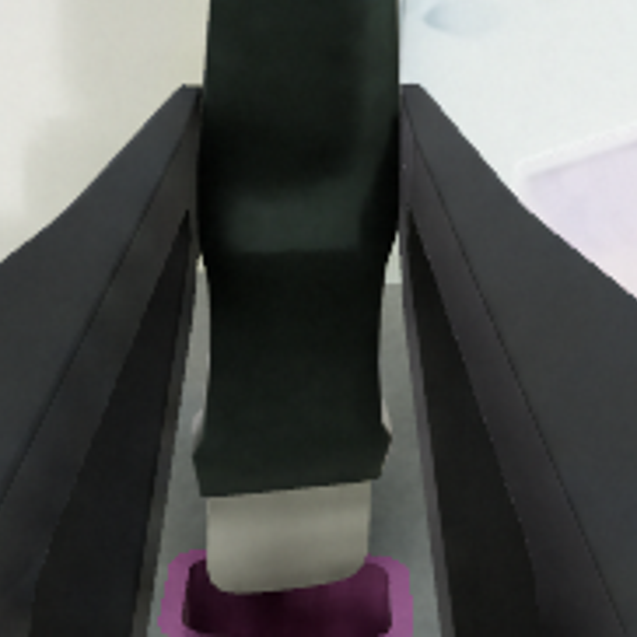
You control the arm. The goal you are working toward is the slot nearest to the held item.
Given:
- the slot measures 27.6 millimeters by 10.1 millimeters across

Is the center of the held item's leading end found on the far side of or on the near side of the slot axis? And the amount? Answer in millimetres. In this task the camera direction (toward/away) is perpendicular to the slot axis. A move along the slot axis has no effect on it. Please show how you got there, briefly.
Leading end at (287, 587), slot at (288, 596)
Gap along the axis ≈ 1.8 mm
Pushed straight in, it lands at (287, 599)
Its miss has a component of 3.2 px to the near side
Scale that way ≈ 7.78 px/mm
Offset = 3.2 / 7.78 = 0.4 mm
Final answer: near side, 0.4 mm
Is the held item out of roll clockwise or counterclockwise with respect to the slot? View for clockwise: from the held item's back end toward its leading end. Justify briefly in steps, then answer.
Across its leading end, its midline runs from (217, 595) to (356, 579)
Matched to the slot, that would run from (218, 586) to (357, 589)
So it's rolled about 8° counterclockwise
Final answer: counterclockwise
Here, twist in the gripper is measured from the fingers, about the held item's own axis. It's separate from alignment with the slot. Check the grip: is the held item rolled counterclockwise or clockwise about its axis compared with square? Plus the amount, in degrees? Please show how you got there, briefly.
Across its leading end, its midline runs from (217, 595) to (356, 579)
Square in the fingers, that would run from (217, 588) to (357, 587)
So it's rolled about 6° counterclockwise
Final answer: counterclockwise, 6°
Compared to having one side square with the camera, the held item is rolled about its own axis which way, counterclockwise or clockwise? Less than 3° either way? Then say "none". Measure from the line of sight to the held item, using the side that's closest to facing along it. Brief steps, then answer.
Across its leading end, its midline runs from (217, 595) to (356, 579)
Square to the camera, that would run from (217, 588) to (357, 587)
So it's rolled about 6° counterclockwise
Final answer: counterclockwise
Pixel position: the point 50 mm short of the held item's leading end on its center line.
(297, 234)
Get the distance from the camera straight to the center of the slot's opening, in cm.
15.7 cm
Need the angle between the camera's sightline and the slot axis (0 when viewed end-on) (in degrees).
40°
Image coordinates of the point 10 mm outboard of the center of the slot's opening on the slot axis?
(290, 529)
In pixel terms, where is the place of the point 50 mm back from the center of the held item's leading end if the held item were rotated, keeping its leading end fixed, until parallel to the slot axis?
(301, 237)
